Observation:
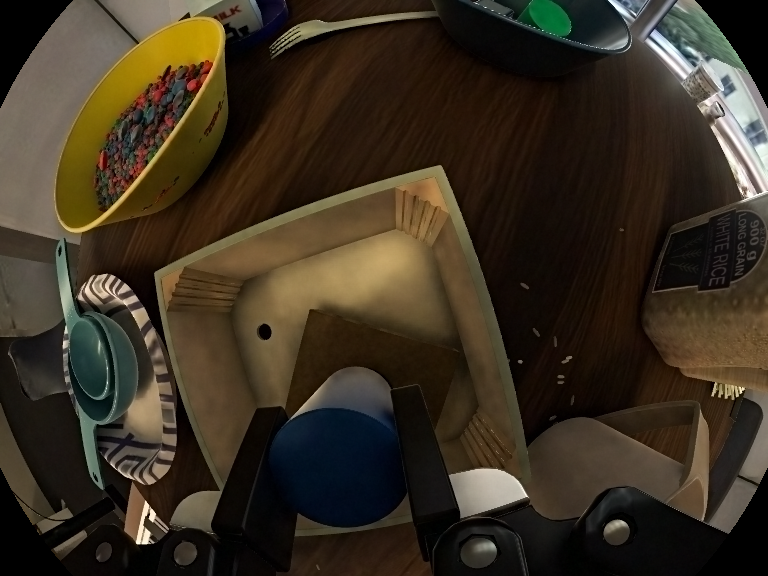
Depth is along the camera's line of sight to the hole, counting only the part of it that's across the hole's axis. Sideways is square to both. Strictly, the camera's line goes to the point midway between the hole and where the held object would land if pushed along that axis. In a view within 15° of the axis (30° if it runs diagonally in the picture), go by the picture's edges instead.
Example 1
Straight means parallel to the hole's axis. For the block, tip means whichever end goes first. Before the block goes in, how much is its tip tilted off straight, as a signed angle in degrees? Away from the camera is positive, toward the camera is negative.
+4°
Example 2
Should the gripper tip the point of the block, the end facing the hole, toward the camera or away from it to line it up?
Toward the camera
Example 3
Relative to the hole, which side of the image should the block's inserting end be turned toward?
Right
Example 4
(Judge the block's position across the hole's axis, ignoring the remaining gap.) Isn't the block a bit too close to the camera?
Yes
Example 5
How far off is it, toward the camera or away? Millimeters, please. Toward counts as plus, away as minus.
+6.1 mm
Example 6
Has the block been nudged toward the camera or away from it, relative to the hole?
Toward it
